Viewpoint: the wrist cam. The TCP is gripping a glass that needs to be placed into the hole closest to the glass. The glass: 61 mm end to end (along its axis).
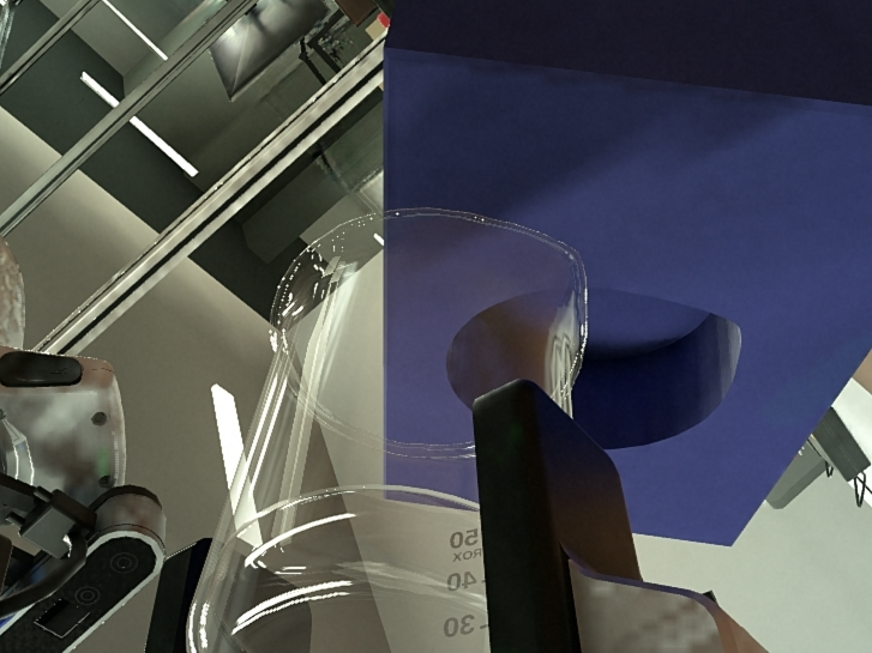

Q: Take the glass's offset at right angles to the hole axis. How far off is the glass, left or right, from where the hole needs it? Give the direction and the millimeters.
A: 26.4 mm left

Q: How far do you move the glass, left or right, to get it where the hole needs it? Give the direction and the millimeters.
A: 26.4 mm right

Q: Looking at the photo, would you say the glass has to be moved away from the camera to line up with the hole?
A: Yes

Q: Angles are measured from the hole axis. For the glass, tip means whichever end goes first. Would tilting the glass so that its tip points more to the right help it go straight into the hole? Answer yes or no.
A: yes

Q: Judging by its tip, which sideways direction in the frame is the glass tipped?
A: Left

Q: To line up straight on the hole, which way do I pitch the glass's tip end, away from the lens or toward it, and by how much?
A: Toward the lens, 15°
